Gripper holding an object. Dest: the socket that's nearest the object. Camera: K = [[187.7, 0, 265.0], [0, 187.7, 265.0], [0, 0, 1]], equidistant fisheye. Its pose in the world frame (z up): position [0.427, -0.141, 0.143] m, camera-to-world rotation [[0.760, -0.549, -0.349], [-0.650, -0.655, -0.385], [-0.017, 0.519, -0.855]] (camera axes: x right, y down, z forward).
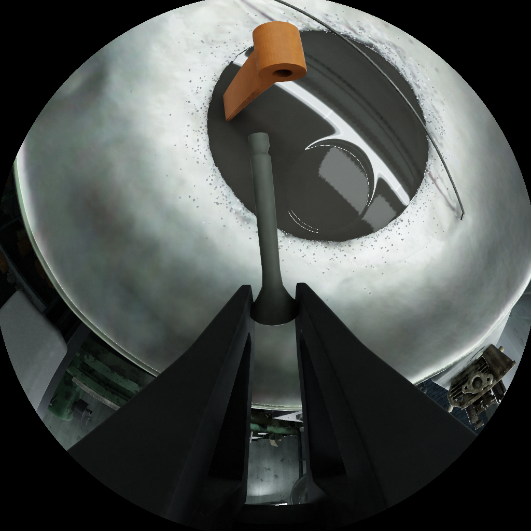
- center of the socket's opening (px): [282, 73]
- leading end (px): [258, 135]
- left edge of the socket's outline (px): [272, 74]
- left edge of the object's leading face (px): [248, 136]
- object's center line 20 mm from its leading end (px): [265, 212]
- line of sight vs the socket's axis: 63.1°
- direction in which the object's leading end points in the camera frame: [-0.09, -0.92, -0.38]
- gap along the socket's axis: 22.2 mm
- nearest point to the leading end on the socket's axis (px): [290, 137]
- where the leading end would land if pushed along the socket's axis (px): [249, 62]
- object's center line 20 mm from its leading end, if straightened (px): [266, 210]
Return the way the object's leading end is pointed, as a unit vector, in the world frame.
[0.57, 0.81, -0.15]
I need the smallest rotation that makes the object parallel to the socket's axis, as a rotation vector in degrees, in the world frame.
[7, -5, 0]
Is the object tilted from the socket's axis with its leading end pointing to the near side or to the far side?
far side
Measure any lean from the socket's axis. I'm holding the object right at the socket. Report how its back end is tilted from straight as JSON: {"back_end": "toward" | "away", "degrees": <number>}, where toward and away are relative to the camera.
{"back_end": "toward", "degrees": 8.7}
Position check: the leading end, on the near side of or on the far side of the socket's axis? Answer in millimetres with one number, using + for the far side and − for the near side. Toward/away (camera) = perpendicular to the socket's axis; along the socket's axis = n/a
-9.8
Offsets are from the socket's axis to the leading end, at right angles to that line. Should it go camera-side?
No.
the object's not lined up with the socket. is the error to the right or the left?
to the left
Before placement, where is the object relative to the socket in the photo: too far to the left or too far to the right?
It's too far to the left.
